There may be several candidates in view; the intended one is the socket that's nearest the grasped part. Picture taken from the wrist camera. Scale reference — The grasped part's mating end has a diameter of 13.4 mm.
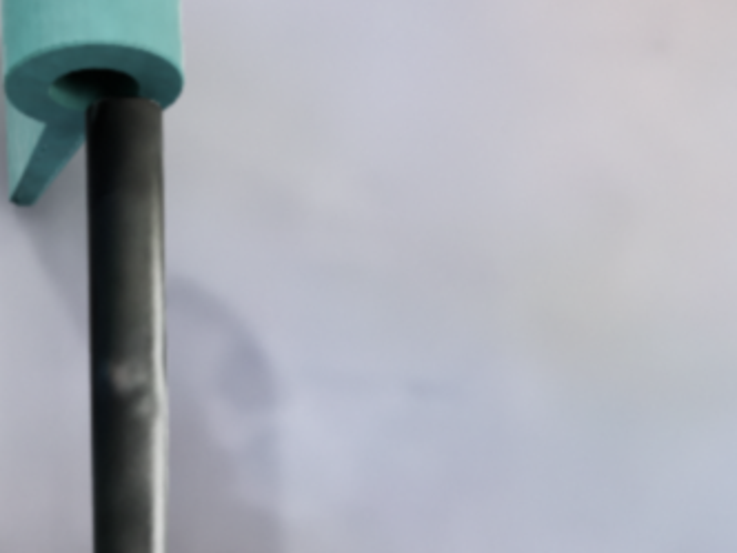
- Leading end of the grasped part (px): [124, 109]
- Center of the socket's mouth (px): [94, 90]
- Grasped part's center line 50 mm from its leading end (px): [129, 404]
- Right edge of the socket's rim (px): [139, 88]
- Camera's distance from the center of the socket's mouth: 16.4 cm
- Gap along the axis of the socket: 0.0016 m
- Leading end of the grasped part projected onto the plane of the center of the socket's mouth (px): [123, 100]
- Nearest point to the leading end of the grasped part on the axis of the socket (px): [94, 100]

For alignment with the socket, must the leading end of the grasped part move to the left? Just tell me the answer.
Yes

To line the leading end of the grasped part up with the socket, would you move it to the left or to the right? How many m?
Left, 0.0048 m

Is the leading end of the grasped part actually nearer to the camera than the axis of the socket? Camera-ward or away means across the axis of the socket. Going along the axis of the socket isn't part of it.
No

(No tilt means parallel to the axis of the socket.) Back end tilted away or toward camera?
away

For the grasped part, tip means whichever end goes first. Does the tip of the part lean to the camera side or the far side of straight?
It leans to the camera side, by 4°.

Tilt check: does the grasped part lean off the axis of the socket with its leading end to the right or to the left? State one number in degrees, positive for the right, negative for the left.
1
